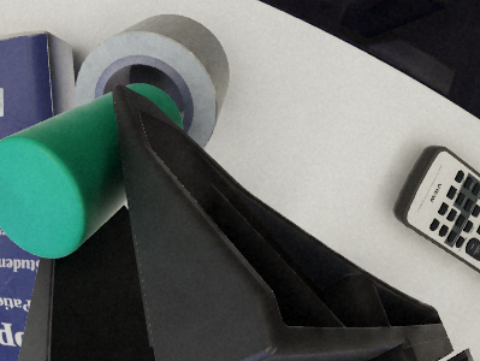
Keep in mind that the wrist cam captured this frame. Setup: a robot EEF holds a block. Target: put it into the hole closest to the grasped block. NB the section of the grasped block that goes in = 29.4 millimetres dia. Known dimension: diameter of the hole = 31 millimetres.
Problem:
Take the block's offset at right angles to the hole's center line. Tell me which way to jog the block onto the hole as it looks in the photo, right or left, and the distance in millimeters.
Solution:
Left, 3.6 millimeters
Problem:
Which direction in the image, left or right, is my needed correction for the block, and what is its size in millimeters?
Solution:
Left, 3.6 mm
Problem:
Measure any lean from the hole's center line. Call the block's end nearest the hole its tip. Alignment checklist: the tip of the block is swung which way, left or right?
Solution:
right
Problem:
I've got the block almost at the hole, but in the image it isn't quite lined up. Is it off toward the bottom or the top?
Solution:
bottom
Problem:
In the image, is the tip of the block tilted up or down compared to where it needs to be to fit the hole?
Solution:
down
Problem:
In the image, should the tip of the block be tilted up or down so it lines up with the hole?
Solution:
up
